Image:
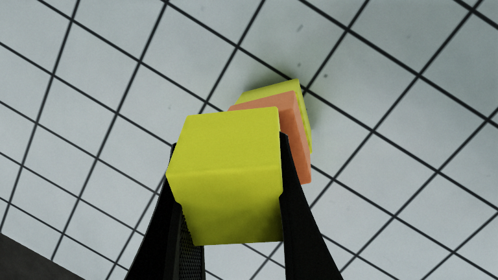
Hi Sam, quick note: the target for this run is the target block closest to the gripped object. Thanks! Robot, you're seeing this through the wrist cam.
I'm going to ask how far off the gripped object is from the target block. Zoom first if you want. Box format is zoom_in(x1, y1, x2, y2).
zoom_in(110, 0, 370, 260)
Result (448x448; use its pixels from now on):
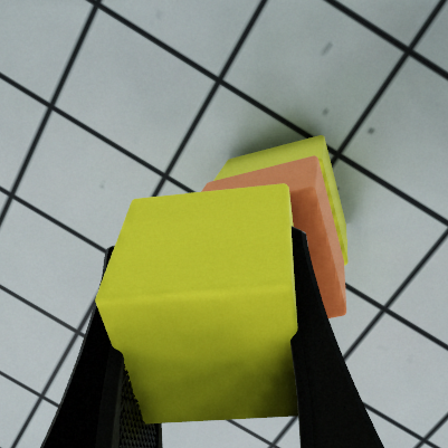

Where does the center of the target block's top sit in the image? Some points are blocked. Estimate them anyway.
(264, 268)

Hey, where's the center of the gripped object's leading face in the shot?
(221, 253)

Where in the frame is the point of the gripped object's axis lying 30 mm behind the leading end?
(209, 347)

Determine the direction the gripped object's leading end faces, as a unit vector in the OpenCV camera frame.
[0.05, -0.59, 0.81]

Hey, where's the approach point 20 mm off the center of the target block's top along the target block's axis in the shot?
(254, 306)

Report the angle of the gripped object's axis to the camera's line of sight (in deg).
37°

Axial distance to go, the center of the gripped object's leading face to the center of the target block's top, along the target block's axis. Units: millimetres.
6.6 mm

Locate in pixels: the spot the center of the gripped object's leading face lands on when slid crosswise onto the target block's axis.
(261, 280)

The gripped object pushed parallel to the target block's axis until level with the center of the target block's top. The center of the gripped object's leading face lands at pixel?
(226, 243)

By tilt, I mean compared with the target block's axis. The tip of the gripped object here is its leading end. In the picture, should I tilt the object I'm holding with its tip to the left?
No

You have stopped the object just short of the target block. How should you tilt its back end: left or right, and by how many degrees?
Left, 9°

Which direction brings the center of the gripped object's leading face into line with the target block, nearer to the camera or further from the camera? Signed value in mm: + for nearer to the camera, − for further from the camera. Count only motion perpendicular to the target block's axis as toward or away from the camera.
-3.0

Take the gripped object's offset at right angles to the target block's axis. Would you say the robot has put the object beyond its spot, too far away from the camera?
No

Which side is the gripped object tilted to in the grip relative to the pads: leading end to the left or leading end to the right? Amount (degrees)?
0°

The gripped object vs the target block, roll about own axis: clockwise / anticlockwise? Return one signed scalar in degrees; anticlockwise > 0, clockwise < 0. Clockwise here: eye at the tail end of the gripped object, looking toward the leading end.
-10

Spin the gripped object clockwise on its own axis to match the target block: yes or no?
no

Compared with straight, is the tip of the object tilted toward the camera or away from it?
The tip is tilted 12° toward the camera.

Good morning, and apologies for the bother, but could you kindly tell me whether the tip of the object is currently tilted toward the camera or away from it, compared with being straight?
Toward

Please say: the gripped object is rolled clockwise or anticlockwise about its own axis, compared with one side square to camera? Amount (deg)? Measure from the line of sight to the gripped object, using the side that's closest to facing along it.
anticlockwise, 15°

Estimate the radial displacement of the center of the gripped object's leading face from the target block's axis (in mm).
11.2 mm
